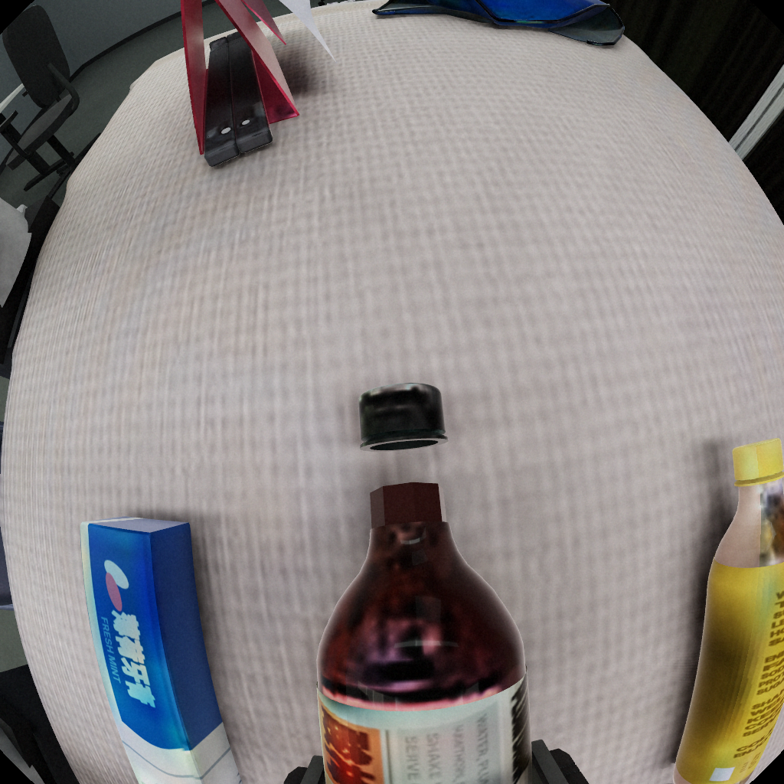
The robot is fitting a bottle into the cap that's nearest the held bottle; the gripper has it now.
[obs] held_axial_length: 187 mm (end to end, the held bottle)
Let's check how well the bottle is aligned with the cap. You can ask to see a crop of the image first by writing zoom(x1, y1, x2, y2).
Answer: zoom(150, 360, 530, 740)
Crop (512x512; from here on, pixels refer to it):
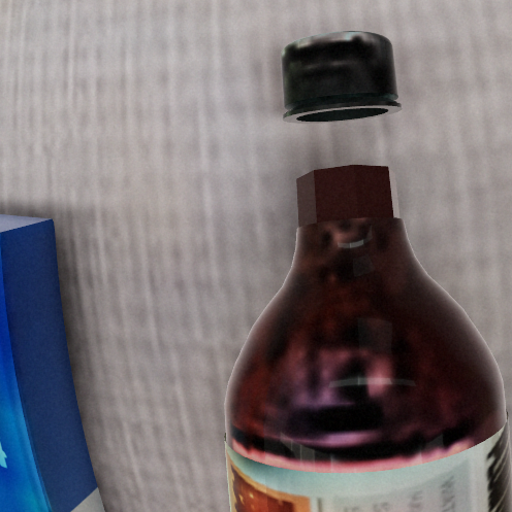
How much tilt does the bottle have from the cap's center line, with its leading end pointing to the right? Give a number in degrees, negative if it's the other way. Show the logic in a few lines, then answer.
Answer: Leading end at (346, 176)
50 mm back along its center line: (363, 383)
If it were straight, that would be at (363, 369)
The difference has a component of 1.4 px to the left
At about 4.28 px/mm, that's 1.4 / 4.28 = 0.3 mm
Its rear end leans asin(0.3 / 50) = 0° that way
Answer: 0
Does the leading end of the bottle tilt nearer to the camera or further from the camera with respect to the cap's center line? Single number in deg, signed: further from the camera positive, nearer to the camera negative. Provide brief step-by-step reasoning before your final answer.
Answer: If it were straight, the bottle would be seen about 90° from end-on
It's seen about 77° from end-on
Its rear end leans 90 - 77 = 13° nearer to the camera, so its leading end points further from the camera
Answer: 13
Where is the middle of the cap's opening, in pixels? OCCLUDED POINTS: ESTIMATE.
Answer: (342, 115)
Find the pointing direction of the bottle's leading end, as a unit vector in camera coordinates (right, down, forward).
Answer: [-0.07, -0.87, 0.48]
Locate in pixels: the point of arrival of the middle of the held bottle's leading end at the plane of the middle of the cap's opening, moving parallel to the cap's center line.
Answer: (340, 114)
